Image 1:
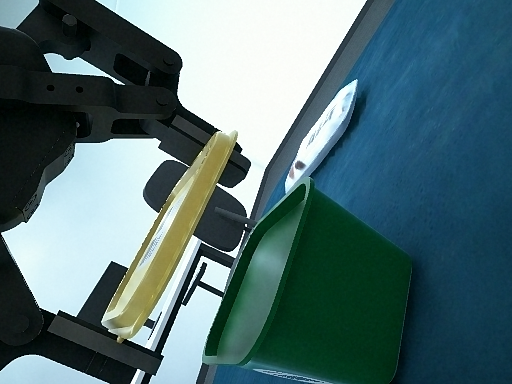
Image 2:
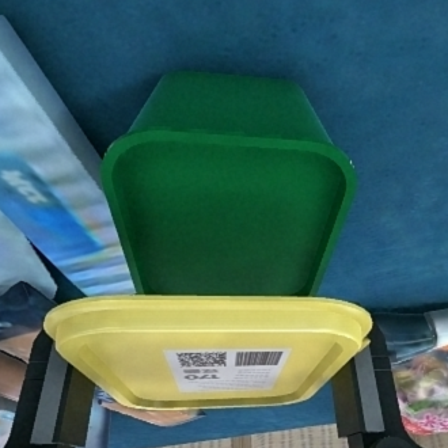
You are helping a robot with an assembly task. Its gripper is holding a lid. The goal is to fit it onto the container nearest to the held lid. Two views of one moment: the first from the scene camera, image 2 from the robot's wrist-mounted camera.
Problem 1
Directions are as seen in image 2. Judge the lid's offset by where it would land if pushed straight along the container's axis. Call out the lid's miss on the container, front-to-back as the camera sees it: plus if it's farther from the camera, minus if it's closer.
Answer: +10 mm

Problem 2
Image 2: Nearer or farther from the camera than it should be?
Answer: farther

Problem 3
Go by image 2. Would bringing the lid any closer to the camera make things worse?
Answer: No

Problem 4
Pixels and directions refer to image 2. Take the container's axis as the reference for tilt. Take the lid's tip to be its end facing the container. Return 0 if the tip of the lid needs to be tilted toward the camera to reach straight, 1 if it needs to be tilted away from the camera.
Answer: 1

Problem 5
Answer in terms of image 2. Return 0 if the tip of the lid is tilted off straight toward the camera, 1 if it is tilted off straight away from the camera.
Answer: 0

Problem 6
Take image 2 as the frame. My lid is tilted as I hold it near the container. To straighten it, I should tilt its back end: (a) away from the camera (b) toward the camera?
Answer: b

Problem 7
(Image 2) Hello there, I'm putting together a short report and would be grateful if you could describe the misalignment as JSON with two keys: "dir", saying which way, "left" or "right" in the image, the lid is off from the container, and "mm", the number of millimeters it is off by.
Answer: {"dir": "left", "mm": 3}

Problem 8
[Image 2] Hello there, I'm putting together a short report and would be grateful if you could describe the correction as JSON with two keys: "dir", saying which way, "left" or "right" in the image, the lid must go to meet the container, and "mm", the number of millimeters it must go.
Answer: {"dir": "right", "mm": 3}

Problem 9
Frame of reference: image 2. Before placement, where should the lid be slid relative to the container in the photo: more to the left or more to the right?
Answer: It should be slid more to the right.
